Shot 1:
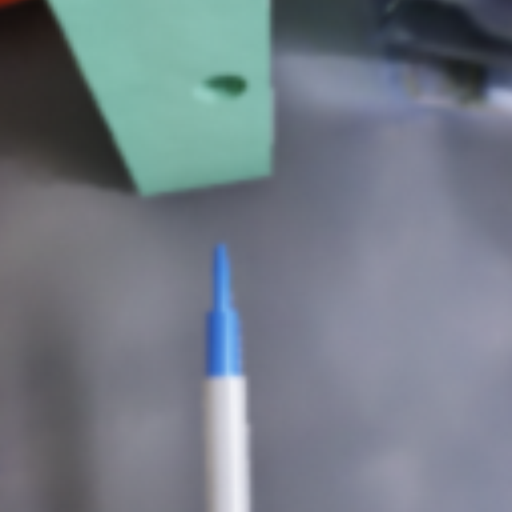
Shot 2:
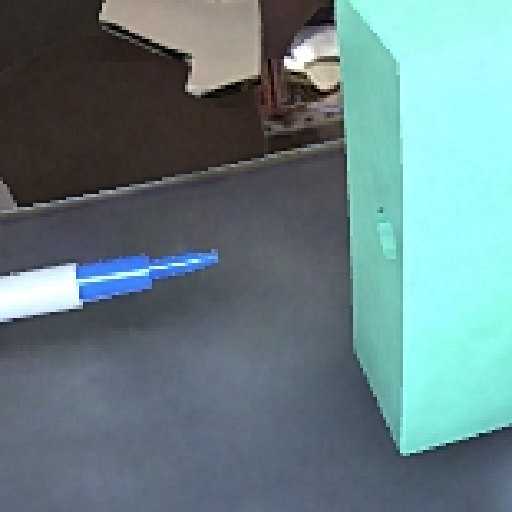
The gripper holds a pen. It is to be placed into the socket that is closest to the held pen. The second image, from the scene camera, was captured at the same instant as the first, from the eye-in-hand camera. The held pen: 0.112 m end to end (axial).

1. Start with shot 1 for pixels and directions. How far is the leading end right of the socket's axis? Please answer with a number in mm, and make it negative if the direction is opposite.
-3.0

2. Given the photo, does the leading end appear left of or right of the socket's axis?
left

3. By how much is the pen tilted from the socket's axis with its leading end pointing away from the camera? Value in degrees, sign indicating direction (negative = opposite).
-4

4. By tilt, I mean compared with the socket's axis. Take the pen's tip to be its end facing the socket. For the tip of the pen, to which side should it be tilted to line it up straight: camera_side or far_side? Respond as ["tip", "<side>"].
["tip", "far_side"]

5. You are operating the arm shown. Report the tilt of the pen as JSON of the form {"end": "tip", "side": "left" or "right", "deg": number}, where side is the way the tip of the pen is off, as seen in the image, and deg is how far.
{"end": "tip", "side": "right", "deg": 6}
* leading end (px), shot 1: [220, 245]
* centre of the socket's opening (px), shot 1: [220, 89]
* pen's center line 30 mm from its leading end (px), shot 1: [226, 465]
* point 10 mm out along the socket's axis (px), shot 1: [230, 160]
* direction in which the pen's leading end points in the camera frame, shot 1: [-0.03, -1.00, -0.04]
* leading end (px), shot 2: [218, 256]
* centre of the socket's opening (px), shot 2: [386, 234]
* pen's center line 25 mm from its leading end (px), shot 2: [27, 294]
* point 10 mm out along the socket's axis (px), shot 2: [311, 252]
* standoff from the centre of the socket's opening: 21.5 mm
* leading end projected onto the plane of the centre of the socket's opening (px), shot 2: [378, 218]
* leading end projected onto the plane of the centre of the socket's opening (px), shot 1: [198, 91]

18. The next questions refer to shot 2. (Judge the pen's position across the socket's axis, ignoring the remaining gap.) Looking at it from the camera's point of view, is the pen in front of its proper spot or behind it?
behind

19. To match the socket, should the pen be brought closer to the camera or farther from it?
Closer
